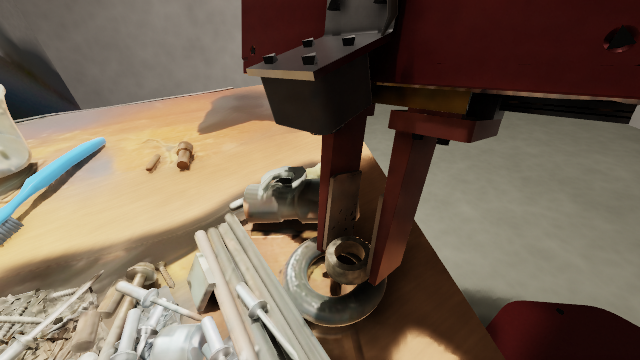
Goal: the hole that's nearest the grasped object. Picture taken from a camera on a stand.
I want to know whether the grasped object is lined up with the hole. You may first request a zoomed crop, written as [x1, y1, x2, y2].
[220, 160, 420, 360]
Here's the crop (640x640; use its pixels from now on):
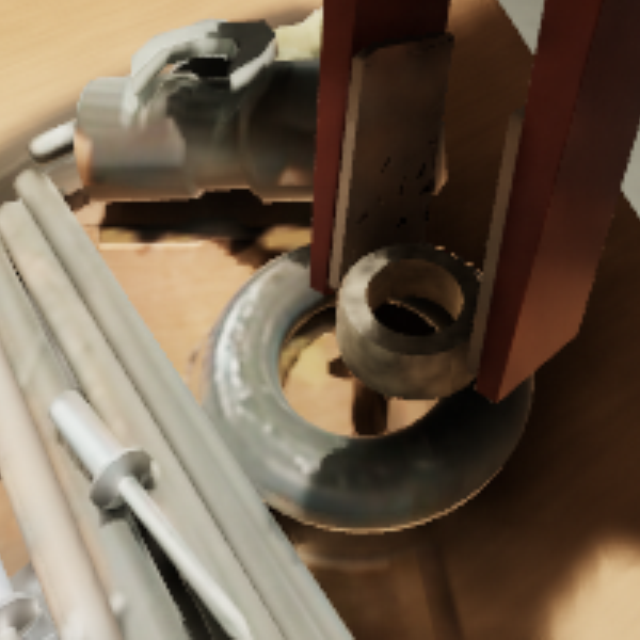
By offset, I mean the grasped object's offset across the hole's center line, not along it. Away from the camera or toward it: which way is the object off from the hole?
toward
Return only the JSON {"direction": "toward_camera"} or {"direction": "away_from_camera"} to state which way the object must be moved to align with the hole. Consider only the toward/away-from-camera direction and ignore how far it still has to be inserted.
{"direction": "away_from_camera"}
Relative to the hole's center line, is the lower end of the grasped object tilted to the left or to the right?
left
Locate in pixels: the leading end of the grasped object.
[412, 332]
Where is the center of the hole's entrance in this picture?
[361, 342]
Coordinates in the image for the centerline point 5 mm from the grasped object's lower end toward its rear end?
[413, 310]
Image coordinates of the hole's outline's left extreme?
[254, 349]
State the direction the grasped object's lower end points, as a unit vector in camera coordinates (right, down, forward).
[0.03, 0.82, 0.57]
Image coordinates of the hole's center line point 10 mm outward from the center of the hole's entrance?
[357, 300]
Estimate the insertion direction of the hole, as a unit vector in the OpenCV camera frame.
[0.09, 0.82, 0.57]
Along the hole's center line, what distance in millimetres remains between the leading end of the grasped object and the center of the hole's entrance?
3.8 mm
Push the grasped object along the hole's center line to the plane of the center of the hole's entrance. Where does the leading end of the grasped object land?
[413, 348]
